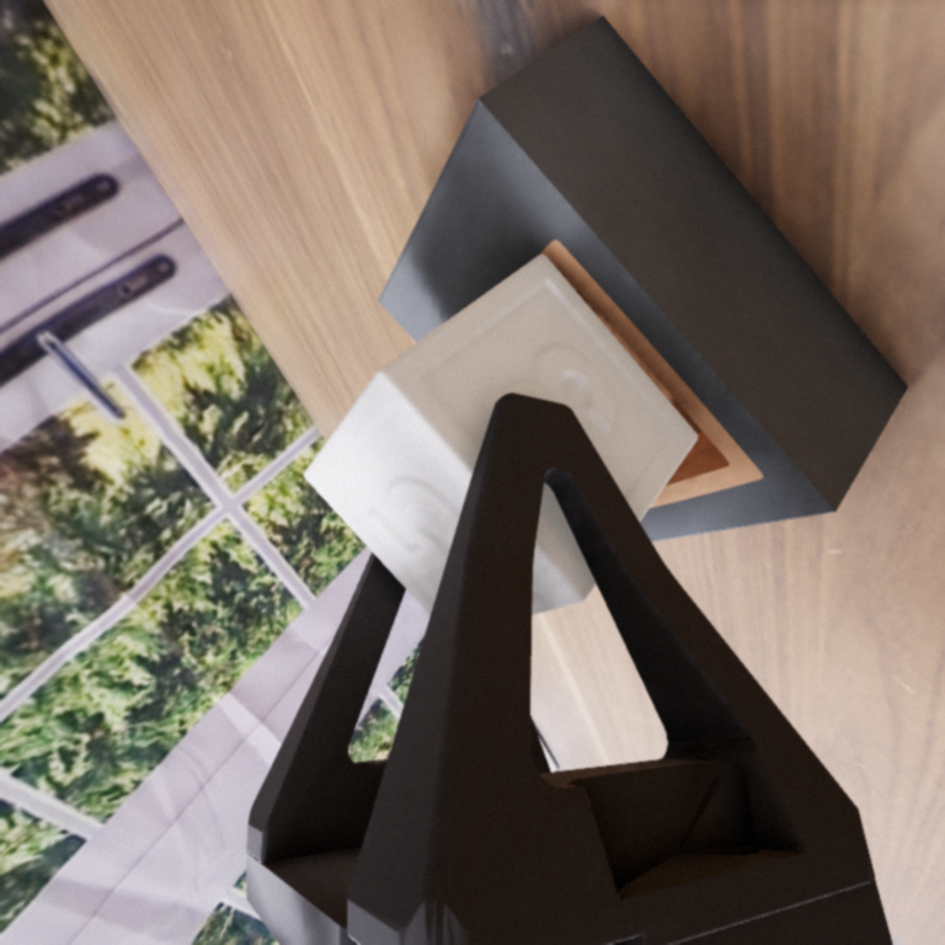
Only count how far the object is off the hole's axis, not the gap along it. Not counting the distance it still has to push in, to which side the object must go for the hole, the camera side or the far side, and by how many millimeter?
To the far side, 7 mm.
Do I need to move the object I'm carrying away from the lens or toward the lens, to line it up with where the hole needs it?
I need to move it away from the lens.
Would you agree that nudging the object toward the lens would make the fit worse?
Yes
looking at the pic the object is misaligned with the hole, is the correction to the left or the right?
to the right
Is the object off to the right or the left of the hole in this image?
The left
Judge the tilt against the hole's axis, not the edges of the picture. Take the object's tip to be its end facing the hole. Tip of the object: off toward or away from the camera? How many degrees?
Away, 11°
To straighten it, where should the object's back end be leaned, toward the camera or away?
It should be leaned away from the camera.
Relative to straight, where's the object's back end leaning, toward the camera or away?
It's leaning toward the camera.
